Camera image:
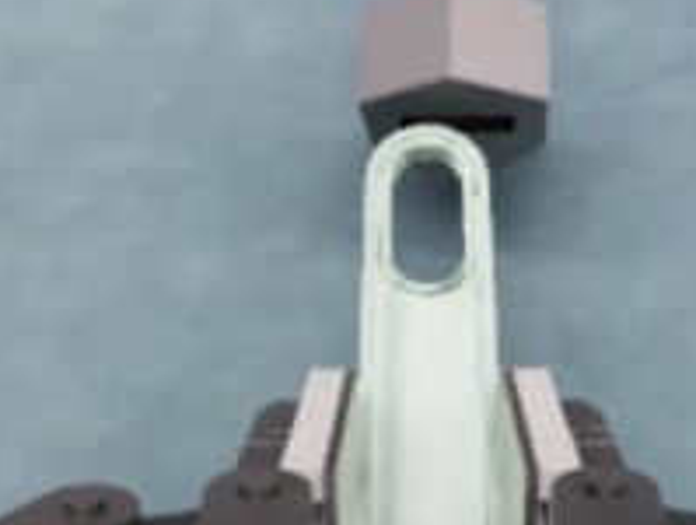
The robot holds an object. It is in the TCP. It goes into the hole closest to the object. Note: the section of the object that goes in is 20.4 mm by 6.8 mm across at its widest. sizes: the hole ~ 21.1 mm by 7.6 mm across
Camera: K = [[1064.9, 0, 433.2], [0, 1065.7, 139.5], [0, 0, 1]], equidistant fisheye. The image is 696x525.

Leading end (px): (427, 131)
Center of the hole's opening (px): (455, 124)
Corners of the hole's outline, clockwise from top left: (394, 117), (514, 115), (514, 132), (398, 134)
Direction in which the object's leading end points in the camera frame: [-0.01, -0.88, 0.48]
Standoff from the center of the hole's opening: 3.9 mm
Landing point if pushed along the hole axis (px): (427, 111)

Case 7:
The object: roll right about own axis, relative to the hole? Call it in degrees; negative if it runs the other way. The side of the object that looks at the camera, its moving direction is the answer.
4

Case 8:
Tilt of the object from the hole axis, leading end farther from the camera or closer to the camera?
Farther

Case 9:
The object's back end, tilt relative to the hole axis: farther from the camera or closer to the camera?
Closer

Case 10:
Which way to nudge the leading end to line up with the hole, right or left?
Right

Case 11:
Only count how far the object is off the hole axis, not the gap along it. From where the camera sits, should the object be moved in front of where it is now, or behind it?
behind

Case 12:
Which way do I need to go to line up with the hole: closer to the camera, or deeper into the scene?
Deeper into the scene.
